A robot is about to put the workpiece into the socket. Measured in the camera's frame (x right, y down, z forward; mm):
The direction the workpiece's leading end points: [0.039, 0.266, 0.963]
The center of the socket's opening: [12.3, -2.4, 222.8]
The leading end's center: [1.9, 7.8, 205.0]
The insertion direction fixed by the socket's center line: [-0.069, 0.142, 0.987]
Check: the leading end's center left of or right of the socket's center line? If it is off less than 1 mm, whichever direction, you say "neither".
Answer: left

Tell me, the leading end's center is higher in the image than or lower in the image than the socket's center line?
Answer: lower

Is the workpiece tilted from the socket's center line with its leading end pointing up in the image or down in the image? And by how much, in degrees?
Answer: 7° down

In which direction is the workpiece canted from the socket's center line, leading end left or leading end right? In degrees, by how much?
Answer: 6° right
